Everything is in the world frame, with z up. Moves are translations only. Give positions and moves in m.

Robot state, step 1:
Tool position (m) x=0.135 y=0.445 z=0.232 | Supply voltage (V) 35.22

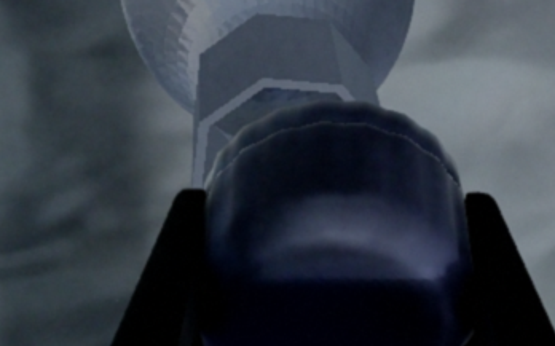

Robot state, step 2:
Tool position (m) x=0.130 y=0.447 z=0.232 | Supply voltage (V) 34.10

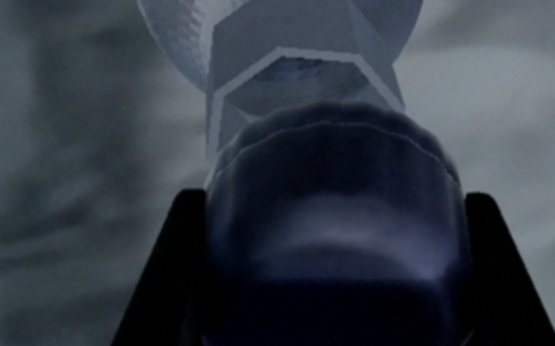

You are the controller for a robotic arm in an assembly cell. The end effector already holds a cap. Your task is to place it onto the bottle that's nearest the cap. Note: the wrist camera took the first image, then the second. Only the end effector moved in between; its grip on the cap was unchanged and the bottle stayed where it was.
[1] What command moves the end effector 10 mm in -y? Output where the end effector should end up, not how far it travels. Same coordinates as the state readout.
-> x=0.130 y=0.437 z=0.232

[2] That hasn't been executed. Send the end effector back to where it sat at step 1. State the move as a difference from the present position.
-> x=0.005 y=-0.002 z=0.000

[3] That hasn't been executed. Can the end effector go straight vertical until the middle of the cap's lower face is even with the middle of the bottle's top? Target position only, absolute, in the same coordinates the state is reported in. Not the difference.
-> x=0.130 y=0.447 z=0.219
